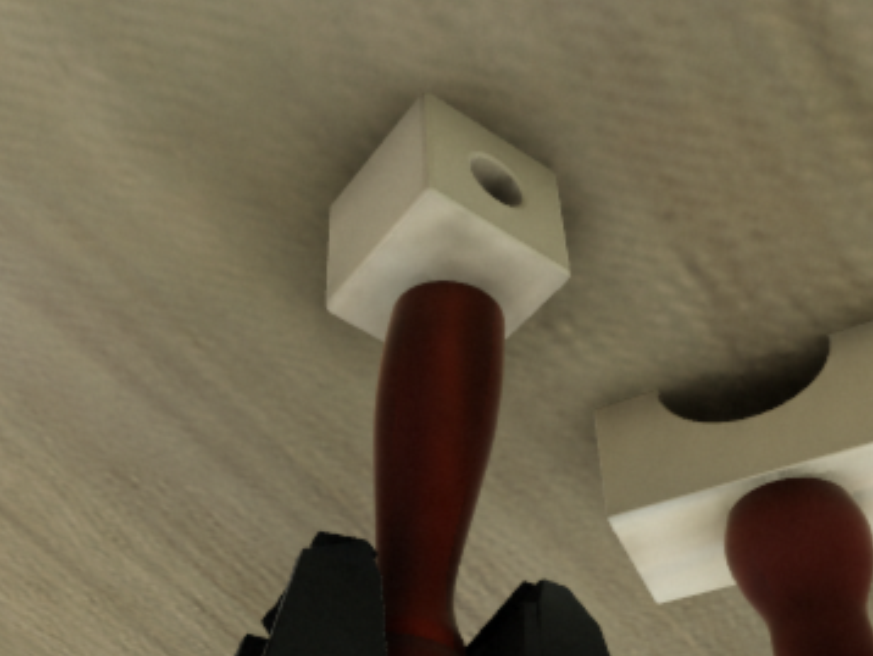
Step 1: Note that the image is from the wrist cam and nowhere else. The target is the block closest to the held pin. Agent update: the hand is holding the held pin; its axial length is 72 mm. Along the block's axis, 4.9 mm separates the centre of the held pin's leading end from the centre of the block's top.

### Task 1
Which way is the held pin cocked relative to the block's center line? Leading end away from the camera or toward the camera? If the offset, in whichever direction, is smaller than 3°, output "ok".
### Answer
toward
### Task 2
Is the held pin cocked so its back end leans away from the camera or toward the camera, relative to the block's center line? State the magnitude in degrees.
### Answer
away, 10.6°
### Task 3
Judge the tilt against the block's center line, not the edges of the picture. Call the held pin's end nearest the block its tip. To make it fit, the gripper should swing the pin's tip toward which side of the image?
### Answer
Left
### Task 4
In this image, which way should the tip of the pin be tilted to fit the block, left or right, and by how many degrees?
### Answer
Left, 5.9 degrees
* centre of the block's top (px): (445, 295)
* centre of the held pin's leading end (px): (448, 315)
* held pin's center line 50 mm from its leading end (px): (412, 596)
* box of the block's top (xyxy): [322, 190, 574, 387]
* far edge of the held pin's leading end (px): (449, 350)
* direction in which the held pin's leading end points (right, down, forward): [0.16, -0.82, 0.54]
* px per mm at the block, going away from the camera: 4.9
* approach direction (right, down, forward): [0.08, -0.71, 0.70]
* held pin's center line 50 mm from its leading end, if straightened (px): (450, 560)
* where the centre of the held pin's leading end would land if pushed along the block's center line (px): (448, 296)
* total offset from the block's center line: 0.4 mm
